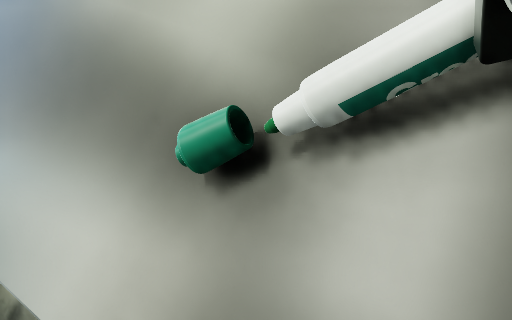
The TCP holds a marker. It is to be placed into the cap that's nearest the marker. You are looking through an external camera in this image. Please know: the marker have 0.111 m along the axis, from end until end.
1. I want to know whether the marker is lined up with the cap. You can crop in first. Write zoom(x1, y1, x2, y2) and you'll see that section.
zoom(200, 0, 390, 190)
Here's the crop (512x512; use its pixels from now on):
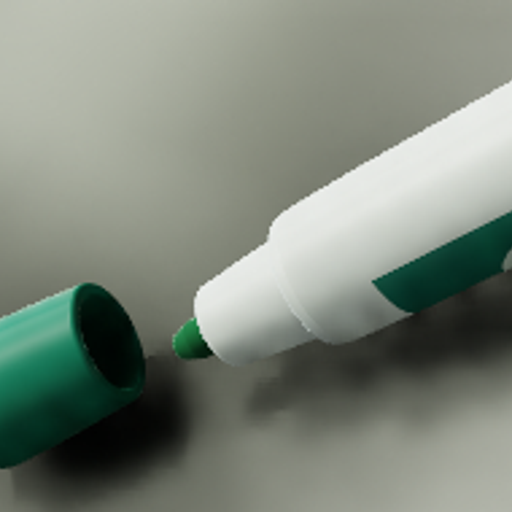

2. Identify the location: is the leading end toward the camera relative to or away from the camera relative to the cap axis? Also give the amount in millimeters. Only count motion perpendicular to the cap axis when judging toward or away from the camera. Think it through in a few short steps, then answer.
Leading end at (179, 348), cap at (111, 340)
Gap along the axis ≈ 10.3 mm
Pushed straight in, it lands at (114, 376)
Its miss has a component of 11.4 px toward the camera
Scale that way ≈ 3.78 px/mm
Offset = 11.4 / 3.78 = 3.0 mm
So: 3.0 mm toward

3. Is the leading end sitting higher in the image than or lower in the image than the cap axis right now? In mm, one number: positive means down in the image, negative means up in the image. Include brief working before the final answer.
Leading end at (179, 348), cap at (111, 340)
Gap along the axis ≈ 10.3 mm
Pushed straight in, it lands at (114, 376)
Its miss has a component of 34.3 px down in the image
Scale that way ≈ 7.65 px/mm
Offset = 34.3 / 7.65 = 4.5 mm
So: 4.5

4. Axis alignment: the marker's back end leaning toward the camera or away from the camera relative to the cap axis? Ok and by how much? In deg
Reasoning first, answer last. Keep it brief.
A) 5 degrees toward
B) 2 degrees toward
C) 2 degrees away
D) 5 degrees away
Leading end at (179, 348)
30 mm back along its center line: (374, 247)
If it were straight, that would be at (389, 257)
The difference has a component of 7.4 px toward the camera
At about 2.8 px/mm, that's 7.4 / 2.8 = 2.6 mm
Its back end leans asin(2.6 / 30) = 5° that way, so its leading end points away from the camera
So: A

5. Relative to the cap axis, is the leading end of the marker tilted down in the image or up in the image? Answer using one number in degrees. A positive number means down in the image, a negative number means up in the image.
3

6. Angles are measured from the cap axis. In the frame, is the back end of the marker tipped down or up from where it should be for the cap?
up
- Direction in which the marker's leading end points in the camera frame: [-0.74, 0.36, 0.57]
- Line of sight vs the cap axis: 61 degrees
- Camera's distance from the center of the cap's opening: 19.6 cm
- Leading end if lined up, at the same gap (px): (174, 312)
